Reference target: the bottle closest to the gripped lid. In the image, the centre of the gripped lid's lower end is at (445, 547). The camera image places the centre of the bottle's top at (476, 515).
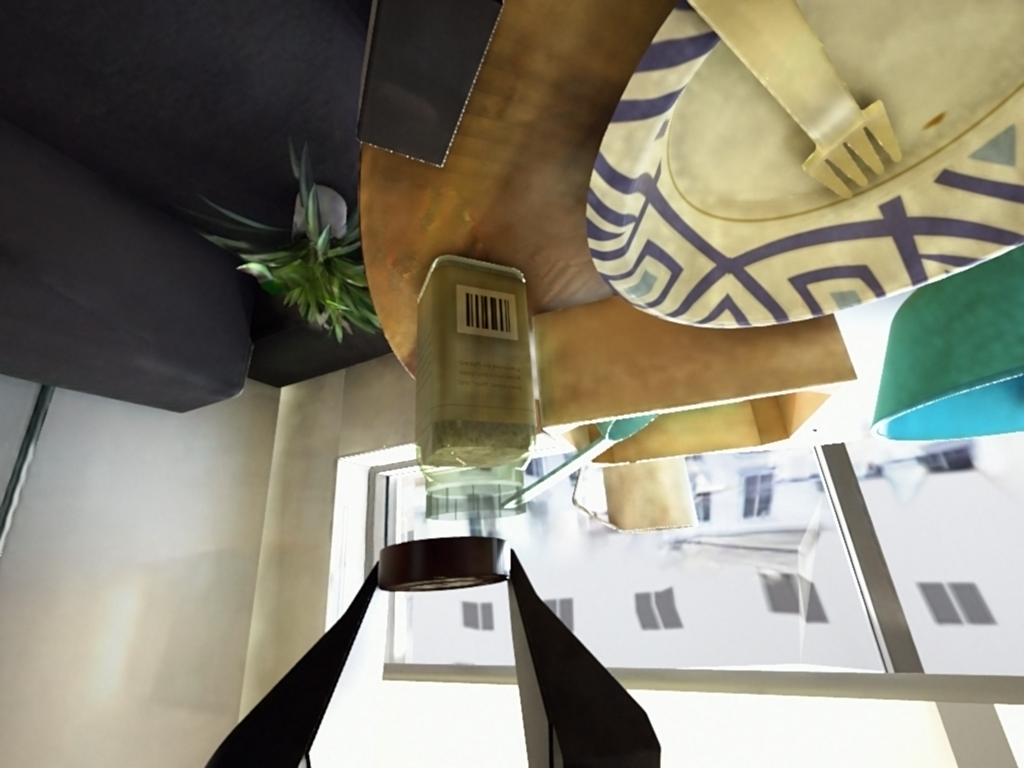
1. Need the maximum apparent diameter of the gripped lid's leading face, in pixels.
130 px

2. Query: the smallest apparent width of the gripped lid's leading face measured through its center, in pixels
21 px

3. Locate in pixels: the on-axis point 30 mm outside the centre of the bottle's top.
(478, 601)

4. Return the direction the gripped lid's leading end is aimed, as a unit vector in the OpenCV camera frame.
[-0.08, -0.88, 0.47]

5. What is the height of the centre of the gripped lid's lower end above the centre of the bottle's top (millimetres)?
11.5 mm

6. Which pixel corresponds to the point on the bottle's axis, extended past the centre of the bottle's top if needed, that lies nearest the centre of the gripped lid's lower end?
(477, 547)

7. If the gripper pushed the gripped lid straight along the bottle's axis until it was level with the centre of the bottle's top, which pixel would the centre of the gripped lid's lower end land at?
(445, 514)

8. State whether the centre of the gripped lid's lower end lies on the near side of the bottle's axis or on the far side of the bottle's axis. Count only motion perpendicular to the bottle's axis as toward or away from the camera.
near side

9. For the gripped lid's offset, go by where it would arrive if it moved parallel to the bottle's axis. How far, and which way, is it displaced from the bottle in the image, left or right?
11.4 mm left

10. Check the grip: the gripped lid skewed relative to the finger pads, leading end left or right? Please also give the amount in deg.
0°

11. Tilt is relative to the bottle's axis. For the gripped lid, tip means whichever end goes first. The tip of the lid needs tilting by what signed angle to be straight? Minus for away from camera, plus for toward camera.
+7°

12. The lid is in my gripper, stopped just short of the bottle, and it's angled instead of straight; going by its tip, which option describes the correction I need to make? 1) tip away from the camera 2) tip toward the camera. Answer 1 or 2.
2
